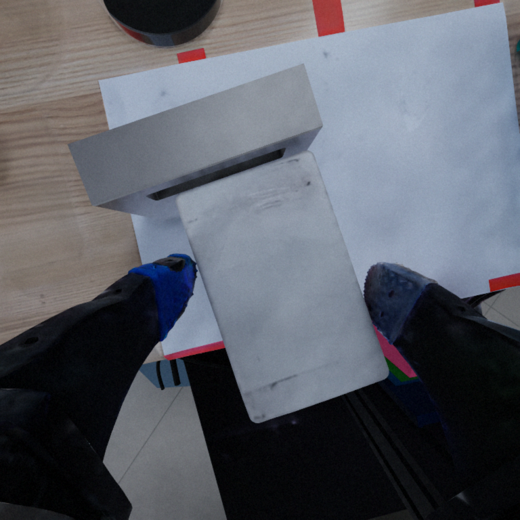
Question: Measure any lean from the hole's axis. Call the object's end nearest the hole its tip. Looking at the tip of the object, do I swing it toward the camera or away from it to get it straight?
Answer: Toward

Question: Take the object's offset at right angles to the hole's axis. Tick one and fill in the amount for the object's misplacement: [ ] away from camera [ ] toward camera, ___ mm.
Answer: Toward camera, 5.3 mm

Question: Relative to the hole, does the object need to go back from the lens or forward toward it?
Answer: Back from the lens, 5.3 mm.

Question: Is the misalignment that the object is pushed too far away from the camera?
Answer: No

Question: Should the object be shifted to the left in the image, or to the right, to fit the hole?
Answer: It should be shifted to the left.

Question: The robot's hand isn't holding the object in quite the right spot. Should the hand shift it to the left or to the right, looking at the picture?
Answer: It should shift it to the left.

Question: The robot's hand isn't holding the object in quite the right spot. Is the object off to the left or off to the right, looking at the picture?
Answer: It's off to the right.
